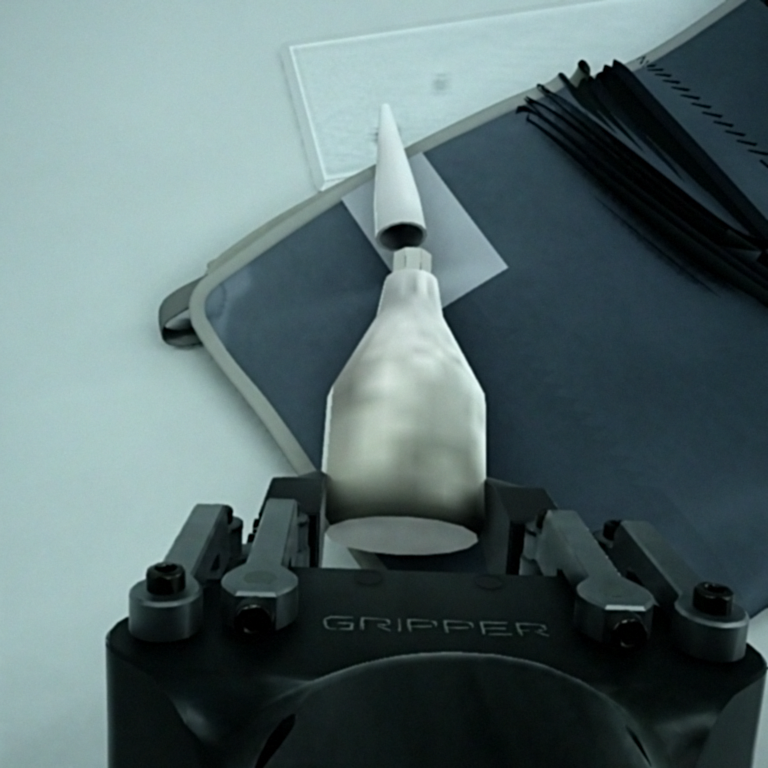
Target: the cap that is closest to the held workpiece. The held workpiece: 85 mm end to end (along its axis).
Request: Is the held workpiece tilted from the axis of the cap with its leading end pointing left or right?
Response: Right
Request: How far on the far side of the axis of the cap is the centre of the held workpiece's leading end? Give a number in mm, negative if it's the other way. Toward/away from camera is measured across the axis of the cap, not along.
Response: 0.7
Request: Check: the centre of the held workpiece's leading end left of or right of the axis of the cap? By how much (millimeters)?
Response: Right, 2.5 mm
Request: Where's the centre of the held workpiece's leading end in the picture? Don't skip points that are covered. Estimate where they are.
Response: (412, 257)
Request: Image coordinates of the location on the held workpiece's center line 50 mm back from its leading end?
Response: (406, 411)
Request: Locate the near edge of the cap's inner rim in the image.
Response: (399, 224)
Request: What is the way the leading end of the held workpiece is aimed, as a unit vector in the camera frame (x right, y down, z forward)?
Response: [0.05, -0.91, 0.41]
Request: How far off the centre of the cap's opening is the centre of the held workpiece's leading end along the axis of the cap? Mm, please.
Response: 7.4 mm
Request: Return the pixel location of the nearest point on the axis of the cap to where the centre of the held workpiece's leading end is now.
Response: (403, 257)
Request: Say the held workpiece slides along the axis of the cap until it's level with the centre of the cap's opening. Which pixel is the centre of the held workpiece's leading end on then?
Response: (409, 237)
